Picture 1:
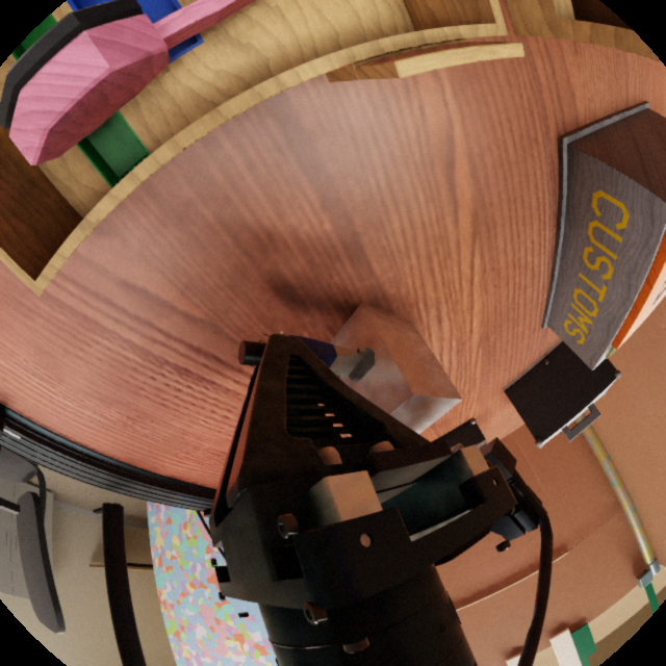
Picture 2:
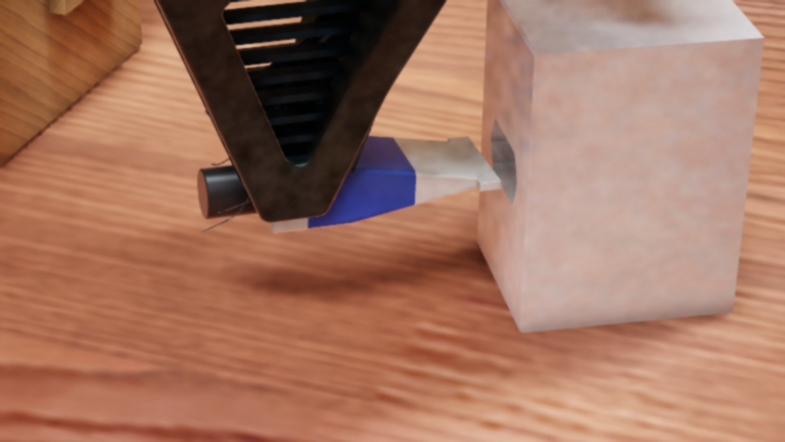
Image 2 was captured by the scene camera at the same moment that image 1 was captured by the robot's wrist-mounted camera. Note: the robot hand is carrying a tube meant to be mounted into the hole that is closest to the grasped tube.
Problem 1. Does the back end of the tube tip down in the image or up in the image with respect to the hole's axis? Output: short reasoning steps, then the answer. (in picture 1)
Leading end at (356, 363)
50 mm back along its center line: (270, 355)
If it were straight, that would be at (274, 346)
The difference has a component of 9.5 px down in the image
At about 2.19 px/mm, that's 9.5 / 2.19 = 4.3 mm
Its back end leans asin(4.3 / 50) = 5° that way, so its leading end points up in the image
Answer: down
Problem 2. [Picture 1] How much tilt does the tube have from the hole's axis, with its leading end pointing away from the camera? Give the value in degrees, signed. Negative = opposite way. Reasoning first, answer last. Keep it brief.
If it were straight, the tube would be seen about 49° from end-on
It's seen about 52° from end-on
Its back end leans 52 - 49 = 3° away from the camera, so its leading end points towards the camera
Answer: -3
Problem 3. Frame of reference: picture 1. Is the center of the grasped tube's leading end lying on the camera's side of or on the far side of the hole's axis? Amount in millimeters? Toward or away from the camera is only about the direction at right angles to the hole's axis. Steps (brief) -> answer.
Picture 1: leading end at (356, 363), hole at (361, 365)
Picture 2: leading end at (484, 162), hole at (503, 161)
Let g be the gap along the axis, d the offset away from picture 1's camera, and s the offset downward in picture 1
s ≈ -0.3 mm
In picture 1 it looks 3.0 mm out along the axis: 0.74 g + 0.67 d = 3.0
In picture 2 it looks -0.2 mm across the axis (down is positive): 0.97 d - 0.24 s = -0.2
Solving: g = 4.3 mm, d = -0.3 mm
Answer: camera's side, 0.3 mm
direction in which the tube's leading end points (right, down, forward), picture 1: [0.83, 0.13, 0.55]
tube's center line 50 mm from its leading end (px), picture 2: (266, 186)
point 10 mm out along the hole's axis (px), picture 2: (459, 164)
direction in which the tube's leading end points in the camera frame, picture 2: [0.95, -0.11, 0.28]
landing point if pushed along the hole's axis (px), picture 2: (503, 160)
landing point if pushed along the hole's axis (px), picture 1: (361, 364)
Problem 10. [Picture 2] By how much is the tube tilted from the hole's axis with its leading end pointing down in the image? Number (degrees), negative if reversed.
-2
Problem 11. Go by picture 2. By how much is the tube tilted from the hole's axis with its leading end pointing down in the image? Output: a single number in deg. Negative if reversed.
-2
